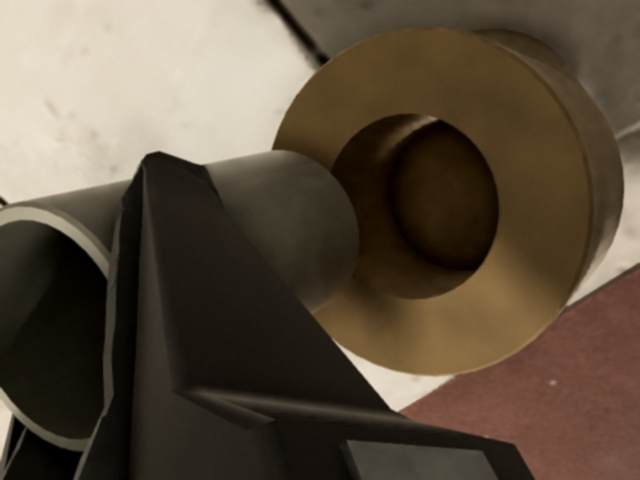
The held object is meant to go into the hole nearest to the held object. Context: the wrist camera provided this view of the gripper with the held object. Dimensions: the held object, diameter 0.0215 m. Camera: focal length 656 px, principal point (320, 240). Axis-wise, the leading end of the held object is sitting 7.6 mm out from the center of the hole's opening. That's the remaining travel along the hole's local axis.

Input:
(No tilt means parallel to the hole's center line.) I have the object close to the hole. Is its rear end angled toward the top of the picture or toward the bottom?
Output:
Bottom
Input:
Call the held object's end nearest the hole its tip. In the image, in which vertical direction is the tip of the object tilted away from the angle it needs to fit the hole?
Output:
Up
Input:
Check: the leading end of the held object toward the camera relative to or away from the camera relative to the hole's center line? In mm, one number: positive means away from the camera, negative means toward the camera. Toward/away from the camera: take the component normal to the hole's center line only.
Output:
+14.1
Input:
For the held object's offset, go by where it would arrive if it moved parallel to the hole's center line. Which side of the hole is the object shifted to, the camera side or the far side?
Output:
The far side, 14.1 mm.
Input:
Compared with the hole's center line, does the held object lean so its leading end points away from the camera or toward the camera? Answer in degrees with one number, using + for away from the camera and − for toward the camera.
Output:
+1
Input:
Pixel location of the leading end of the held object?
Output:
(285, 232)
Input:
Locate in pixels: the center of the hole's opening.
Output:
(405, 208)
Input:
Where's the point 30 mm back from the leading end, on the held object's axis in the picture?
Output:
(117, 302)
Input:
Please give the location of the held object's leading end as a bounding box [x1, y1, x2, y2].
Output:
[218, 150, 360, 310]
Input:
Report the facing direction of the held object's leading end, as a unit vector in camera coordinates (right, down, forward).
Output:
[0.47, -0.22, 0.85]
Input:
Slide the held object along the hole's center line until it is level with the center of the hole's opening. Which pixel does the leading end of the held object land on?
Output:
(315, 225)
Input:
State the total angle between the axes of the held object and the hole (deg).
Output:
6°
